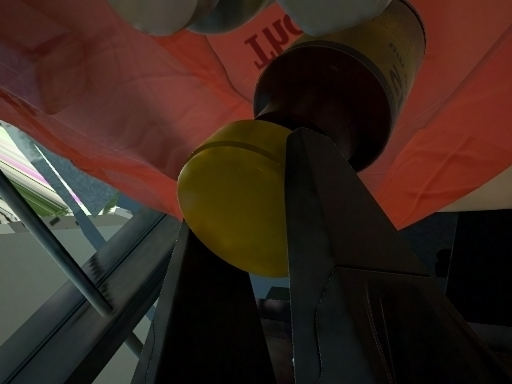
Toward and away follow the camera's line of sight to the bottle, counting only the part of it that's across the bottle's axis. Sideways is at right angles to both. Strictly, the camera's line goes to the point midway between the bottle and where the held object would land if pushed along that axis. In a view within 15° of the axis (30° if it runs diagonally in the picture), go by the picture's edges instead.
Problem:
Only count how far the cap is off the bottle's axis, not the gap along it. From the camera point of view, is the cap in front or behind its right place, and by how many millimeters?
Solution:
In front, 3 mm

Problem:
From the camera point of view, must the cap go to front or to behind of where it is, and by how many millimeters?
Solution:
To behind, 3 mm

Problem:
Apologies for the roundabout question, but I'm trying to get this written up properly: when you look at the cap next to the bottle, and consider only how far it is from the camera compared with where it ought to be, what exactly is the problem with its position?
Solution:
It's too close to the camera
